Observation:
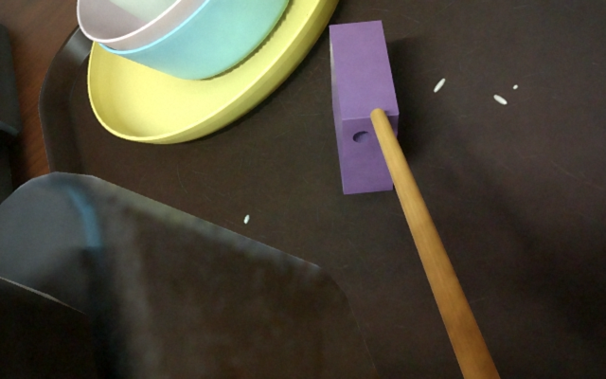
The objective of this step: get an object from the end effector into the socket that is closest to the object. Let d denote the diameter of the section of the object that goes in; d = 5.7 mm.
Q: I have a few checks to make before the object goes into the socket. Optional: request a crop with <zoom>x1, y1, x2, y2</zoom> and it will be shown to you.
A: <zoom>280, 50, 450, 220</zoom>
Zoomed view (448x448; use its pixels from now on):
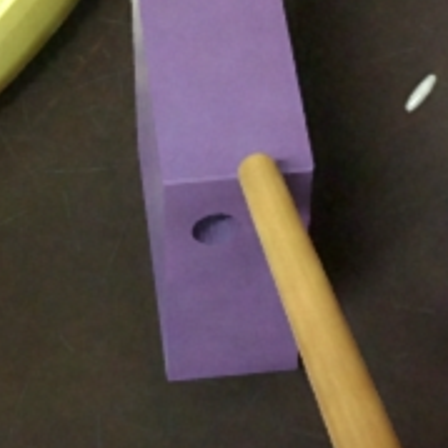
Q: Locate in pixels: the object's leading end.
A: [255, 166]
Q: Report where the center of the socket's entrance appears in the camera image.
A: [216, 229]
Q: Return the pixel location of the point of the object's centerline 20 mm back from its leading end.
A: [293, 261]
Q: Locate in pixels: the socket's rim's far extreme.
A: [219, 244]
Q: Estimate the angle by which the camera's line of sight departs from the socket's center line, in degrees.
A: 53 degrees
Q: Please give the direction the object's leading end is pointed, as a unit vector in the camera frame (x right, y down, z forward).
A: [-0.14, -0.64, 0.76]
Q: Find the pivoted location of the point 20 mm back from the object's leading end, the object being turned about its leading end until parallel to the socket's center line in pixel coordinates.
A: [277, 294]
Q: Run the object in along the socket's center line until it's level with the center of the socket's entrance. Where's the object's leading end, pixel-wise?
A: [254, 159]
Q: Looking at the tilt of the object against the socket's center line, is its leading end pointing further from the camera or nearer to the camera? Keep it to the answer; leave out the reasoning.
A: further
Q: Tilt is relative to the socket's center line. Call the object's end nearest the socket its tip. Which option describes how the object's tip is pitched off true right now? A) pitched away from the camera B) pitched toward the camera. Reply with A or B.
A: A
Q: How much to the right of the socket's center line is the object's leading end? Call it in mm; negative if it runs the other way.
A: 6.3
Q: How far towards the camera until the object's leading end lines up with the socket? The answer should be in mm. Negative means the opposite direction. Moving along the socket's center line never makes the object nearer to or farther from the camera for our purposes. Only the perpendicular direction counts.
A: -13.1
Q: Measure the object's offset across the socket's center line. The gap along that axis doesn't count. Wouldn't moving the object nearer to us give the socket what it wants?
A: No
